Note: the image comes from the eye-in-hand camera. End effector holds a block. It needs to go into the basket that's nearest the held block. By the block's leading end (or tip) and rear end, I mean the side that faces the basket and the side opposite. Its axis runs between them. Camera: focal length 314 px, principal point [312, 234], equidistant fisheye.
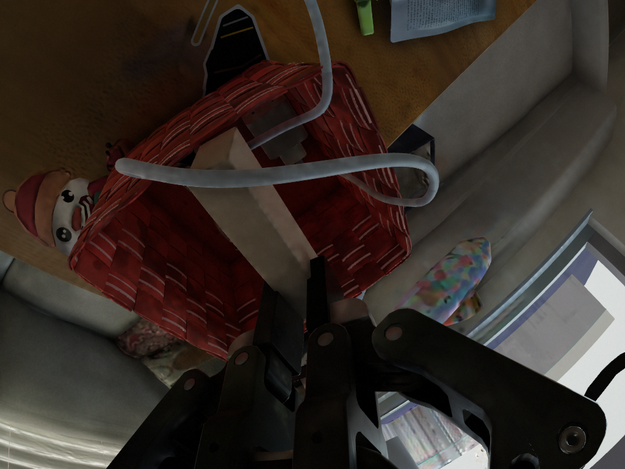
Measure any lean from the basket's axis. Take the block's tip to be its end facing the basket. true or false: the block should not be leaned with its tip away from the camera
true
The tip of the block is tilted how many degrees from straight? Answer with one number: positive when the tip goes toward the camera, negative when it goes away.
-4°
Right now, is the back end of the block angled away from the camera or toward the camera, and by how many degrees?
Toward the camera, 4 degrees
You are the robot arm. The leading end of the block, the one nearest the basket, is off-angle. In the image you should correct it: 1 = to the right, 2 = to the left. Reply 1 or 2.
2
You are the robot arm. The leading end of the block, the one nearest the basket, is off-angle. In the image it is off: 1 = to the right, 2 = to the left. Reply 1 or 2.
1
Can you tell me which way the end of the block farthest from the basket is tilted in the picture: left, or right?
Left
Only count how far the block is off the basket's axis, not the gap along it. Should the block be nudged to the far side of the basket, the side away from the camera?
Yes
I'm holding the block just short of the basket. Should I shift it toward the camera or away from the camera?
I should shift it away from the camera.
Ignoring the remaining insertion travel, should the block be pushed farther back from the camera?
Yes.
